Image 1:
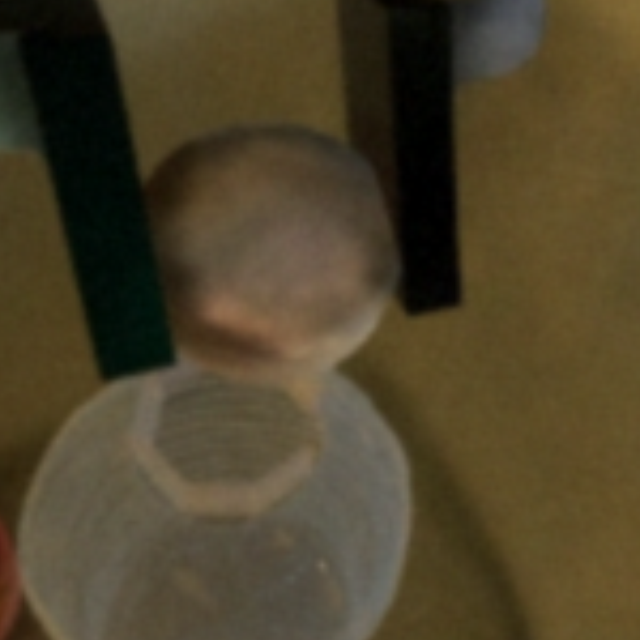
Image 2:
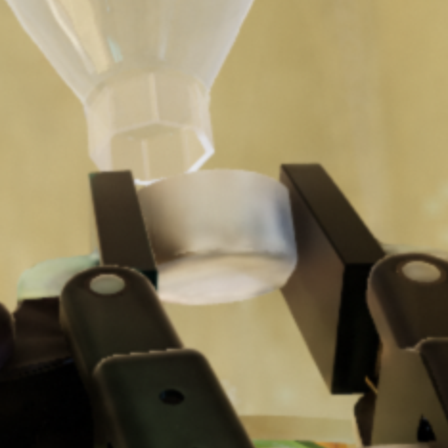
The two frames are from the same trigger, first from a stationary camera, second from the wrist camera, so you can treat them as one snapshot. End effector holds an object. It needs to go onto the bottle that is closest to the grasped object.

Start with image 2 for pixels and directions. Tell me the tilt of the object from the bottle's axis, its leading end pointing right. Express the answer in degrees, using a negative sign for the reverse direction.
+1

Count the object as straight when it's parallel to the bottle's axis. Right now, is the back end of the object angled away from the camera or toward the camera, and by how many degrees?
Away from the camera, 6 degrees

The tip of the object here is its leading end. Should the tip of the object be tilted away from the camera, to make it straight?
Yes

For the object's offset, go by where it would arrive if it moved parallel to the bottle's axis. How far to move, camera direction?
9.4 mm away from the camera.

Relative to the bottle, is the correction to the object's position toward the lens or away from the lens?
Away from the lens

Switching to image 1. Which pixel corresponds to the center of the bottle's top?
(230, 412)

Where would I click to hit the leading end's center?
(267, 272)

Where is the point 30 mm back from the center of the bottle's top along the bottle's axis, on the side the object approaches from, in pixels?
(228, 319)

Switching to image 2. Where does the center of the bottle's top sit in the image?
(151, 154)

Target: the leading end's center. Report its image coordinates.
(205, 202)

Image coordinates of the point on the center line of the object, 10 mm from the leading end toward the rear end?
(211, 257)

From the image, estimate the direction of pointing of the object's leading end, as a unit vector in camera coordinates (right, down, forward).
[-0.03, -0.92, 0.40]

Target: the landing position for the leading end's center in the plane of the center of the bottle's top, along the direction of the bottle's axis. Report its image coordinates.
(194, 120)

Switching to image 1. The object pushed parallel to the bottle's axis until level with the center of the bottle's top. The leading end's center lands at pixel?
(265, 325)
